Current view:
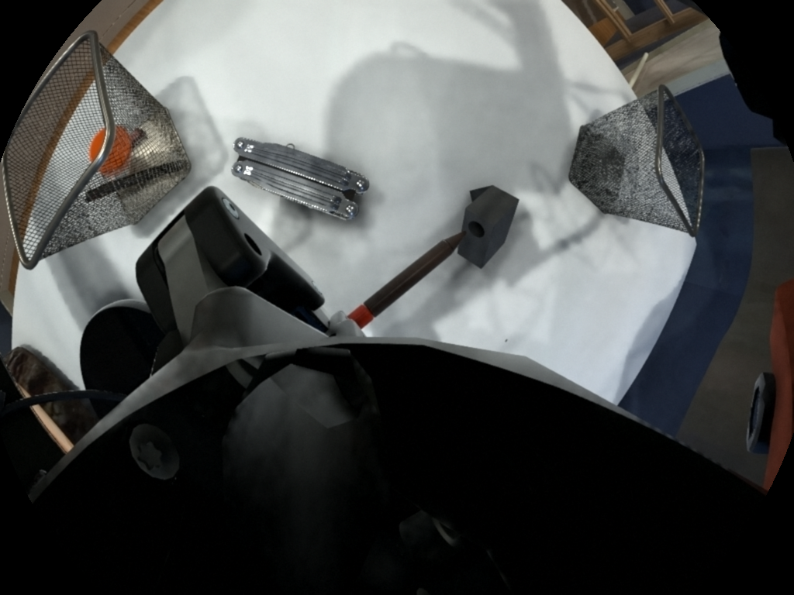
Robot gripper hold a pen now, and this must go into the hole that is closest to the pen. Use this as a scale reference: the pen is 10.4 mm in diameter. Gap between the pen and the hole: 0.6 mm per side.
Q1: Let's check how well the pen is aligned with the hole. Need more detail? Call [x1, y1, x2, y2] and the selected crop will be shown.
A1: [410, 180, 510, 280]
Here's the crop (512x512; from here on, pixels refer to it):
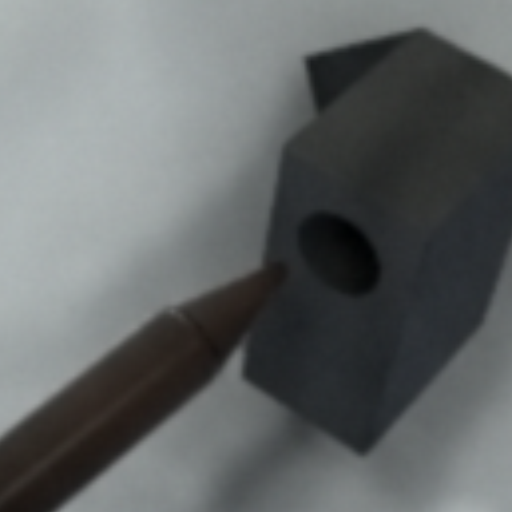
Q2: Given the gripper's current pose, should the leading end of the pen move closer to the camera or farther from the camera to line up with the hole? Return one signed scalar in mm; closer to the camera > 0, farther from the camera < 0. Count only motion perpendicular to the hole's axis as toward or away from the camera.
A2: 3.1
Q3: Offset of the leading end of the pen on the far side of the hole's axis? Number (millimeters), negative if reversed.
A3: 3.1
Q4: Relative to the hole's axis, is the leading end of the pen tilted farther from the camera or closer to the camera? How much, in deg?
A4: Closer, 9 degrees
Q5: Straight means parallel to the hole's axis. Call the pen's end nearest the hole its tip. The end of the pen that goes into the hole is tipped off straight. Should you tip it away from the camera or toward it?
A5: away
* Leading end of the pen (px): (283, 266)
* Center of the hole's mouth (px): (338, 254)
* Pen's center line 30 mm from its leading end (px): (101, 414)
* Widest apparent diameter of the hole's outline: 99 px
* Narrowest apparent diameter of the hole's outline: 65 px
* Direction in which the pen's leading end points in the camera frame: [0.75, -0.62, 0.21]
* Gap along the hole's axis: 5.0 mm
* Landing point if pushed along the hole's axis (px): (306, 245)
